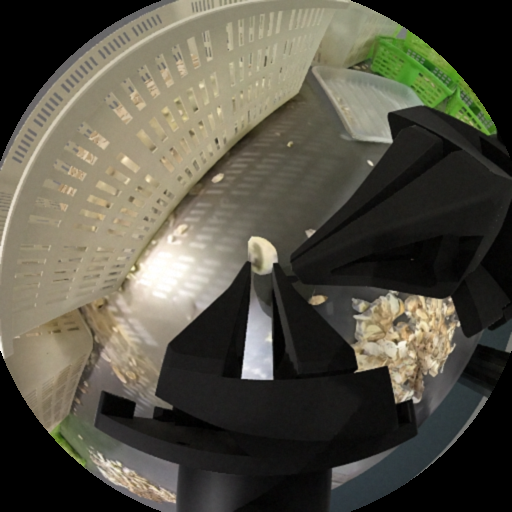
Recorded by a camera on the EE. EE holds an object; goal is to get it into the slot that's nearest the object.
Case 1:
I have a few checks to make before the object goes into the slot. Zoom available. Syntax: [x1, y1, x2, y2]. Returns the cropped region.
[190, 200, 310, 320]
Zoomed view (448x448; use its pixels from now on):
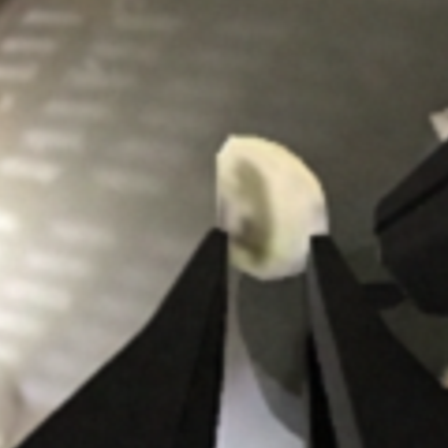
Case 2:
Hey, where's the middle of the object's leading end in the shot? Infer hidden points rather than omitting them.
(279, 276)
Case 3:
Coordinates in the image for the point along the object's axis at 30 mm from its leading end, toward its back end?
(257, 144)
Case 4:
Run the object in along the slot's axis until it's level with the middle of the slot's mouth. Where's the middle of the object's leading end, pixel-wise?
(289, 329)
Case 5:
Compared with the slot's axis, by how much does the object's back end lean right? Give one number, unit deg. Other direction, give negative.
-1
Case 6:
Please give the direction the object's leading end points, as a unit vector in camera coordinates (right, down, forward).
[0.14, 0.70, 0.70]
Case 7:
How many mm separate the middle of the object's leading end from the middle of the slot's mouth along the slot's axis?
23.4 mm
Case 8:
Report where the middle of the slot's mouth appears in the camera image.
(354, 297)
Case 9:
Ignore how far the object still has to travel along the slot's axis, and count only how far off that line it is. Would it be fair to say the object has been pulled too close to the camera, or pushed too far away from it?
pulled
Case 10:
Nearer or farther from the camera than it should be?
nearer
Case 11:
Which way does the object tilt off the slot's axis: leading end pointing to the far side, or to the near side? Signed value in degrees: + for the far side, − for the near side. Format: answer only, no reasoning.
-11
